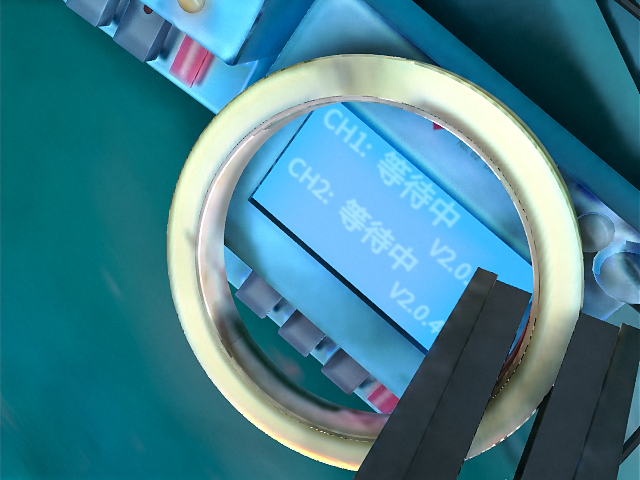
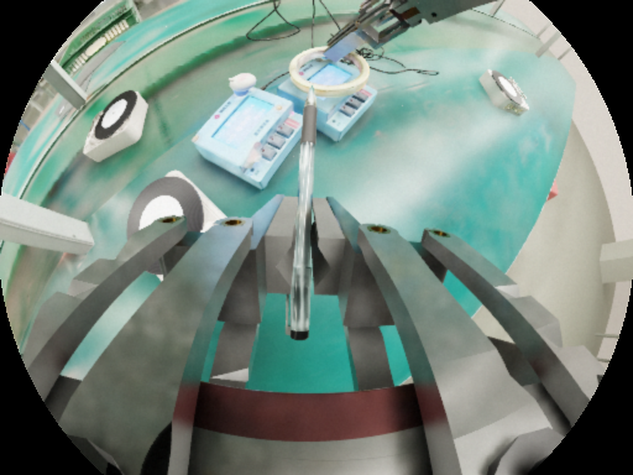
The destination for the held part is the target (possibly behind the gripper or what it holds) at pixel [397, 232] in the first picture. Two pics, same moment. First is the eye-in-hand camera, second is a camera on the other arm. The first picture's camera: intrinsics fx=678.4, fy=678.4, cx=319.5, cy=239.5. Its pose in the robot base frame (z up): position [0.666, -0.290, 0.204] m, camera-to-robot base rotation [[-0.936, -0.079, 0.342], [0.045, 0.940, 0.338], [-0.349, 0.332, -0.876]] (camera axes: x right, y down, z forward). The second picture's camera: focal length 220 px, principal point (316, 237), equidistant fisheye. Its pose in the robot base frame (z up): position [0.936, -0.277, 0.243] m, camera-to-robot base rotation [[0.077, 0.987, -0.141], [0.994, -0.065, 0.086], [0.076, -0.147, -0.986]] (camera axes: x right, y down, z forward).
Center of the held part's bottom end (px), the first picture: (367, 264)
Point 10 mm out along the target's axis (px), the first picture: (386, 245)
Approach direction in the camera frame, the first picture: [0.35, -0.33, 0.88]
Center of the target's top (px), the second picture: (324, 79)
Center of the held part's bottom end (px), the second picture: (329, 72)
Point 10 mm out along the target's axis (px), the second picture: (325, 73)
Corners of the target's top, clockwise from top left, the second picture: (276, 87), (322, 53), (368, 75), (327, 113)
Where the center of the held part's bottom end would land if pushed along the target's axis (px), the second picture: (327, 80)
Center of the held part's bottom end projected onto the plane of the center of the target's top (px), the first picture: (383, 243)

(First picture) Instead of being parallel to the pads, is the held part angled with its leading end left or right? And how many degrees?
Left, 4°

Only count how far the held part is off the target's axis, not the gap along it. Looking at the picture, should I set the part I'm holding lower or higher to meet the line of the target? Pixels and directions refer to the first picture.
higher

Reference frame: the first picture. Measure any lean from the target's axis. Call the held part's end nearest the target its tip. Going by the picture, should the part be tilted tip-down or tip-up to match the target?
tip-up

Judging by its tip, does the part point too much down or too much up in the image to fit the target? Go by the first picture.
down

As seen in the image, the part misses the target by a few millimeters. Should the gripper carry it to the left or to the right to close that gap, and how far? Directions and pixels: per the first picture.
To the right, 3.4 mm

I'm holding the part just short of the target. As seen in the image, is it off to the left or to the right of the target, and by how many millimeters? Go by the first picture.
To the left, 3.4 mm
